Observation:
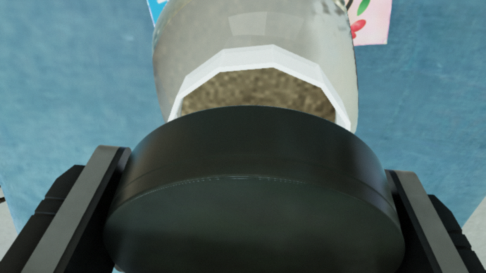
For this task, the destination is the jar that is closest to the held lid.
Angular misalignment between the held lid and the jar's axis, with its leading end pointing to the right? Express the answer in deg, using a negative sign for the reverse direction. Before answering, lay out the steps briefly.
Leading end at (252, 199)
10 mm back along its center line: (251, 235)
If it were straight, that would be at (251, 230)
The difference has a component of 0.3 px to the left
At about 4.24 px/mm, that's 0.3 / 4.24 = 0.1 mm
Its back end leans asin(0.1 / 10) = 1° that way, so its leading end points to the right
Final answer: 1

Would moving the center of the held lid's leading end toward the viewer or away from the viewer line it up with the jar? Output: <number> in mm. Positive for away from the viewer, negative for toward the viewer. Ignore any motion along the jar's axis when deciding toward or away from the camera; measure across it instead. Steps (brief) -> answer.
Leading end at (252, 199), jar at (255, 150)
Gap along the axis ≈ 21.9 mm
Pushed straight on, it lands at (254, 149)
Its miss has a component of 1.2 px toward the viewer
Scale that way ≈ 2.57 px/mm
Offset = 1.2 / 2.57 = 0.5 mm
Final answer: 0.5

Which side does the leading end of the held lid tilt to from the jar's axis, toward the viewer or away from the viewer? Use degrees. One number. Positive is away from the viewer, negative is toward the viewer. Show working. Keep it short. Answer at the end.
Leading end at (252, 199)
10 mm back along its center line: (251, 235)
If it were straight, that would be at (251, 230)
The difference has a component of 5.7 px away from the viewer
At about 2.8 px/mm, that's 5.7 / 2.8 = 2.0 mm
Its back end leans asin(2.0 / 10) = 12° that way, so its leading end points toward the viewer
Final answer: -12

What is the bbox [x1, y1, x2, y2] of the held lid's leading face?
[125, 103, 386, 255]

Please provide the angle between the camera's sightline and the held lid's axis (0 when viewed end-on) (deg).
57

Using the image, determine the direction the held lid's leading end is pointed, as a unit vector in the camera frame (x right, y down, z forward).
[0.05, -0.72, 0.69]
